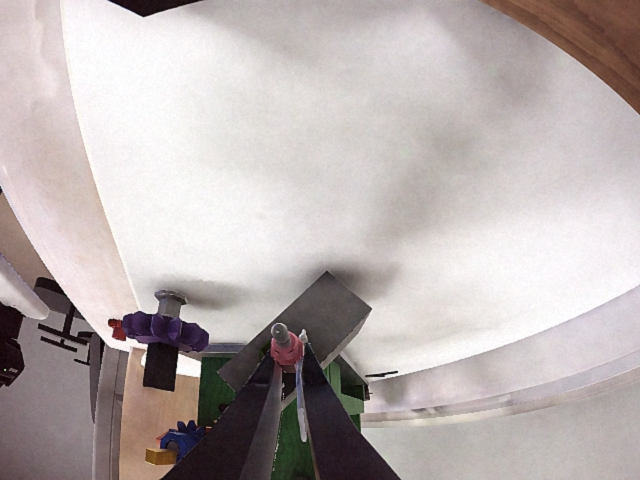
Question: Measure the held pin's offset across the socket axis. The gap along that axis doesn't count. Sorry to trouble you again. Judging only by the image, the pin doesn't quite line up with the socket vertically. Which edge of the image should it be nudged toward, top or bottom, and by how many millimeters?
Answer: Top, 3.0 mm
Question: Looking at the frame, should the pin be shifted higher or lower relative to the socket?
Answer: Higher
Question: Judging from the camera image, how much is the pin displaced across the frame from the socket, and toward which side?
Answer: 7.0 mm toward the right
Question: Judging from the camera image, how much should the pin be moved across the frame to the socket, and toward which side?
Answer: 7.0 mm toward the left
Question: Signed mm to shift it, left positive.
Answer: 7.0 mm
